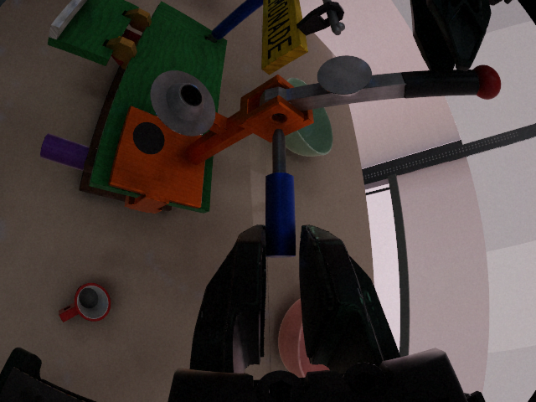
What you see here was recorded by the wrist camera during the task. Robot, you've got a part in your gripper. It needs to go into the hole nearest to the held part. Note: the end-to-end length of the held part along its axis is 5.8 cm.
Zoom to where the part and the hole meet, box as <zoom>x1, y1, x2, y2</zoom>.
<zoom>230, 80, 340, 190</zoom>
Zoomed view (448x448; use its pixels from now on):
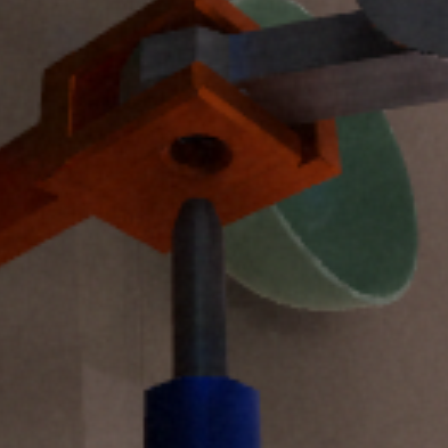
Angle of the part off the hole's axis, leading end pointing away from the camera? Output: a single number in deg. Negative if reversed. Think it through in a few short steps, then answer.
If it were straight, the part would be seen about 57° from end-on
It's seen about 57° from end-on
Its tail end leans 57 - 57 = 0°
=> 0
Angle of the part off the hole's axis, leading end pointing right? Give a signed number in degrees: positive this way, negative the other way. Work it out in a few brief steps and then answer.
Leading end at x=197, y=204
20 mm back along its center line: x=200, y=360
If it were straight, that would be at x=200, y=359
The difference has a component of 0.2 px right
At about 9.25 px/mm, that's 0.2 / 9.25 = 0.0 mm
Its tail end leans asin(0.0 / 20) = 0° that way
=> 0
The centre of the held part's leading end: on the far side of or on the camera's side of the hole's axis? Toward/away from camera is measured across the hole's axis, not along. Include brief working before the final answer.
Leading end at x=197, y=204, hole at x=197, y=155
Gap along the axis ≈ 3.7 mm
Pushed straight in, it lands at x=196, y=177
Its miss has a component of 22.8 px away from the camera
Scale that way ≈ 4.86 px/mm
Offset = 22.8 / 4.86 = 4.7 mm
=> Far side
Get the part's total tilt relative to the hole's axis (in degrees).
0
